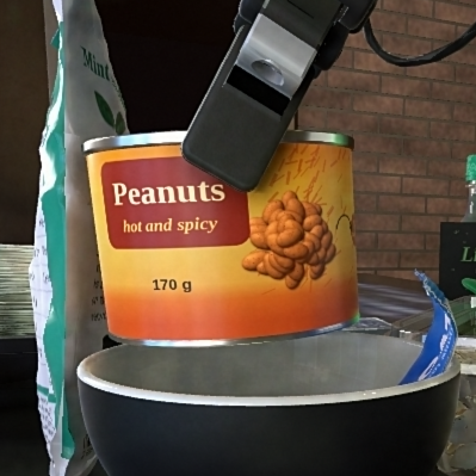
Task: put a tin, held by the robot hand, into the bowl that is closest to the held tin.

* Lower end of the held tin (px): [238, 324]
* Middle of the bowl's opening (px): [276, 355]
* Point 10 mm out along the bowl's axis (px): [275, 324]
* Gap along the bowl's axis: 6.7 mm
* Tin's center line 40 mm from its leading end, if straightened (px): [234, 205]
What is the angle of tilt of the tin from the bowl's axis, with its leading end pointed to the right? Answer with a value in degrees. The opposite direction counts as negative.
3
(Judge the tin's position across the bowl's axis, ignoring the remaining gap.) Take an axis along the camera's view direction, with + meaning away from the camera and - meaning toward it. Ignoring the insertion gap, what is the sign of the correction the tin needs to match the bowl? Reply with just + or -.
-
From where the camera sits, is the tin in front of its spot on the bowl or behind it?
behind
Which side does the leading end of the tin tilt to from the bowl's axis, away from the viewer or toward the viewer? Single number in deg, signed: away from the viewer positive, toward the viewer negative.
1
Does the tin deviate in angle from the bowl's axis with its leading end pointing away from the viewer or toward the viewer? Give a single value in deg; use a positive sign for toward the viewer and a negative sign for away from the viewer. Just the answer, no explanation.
-1
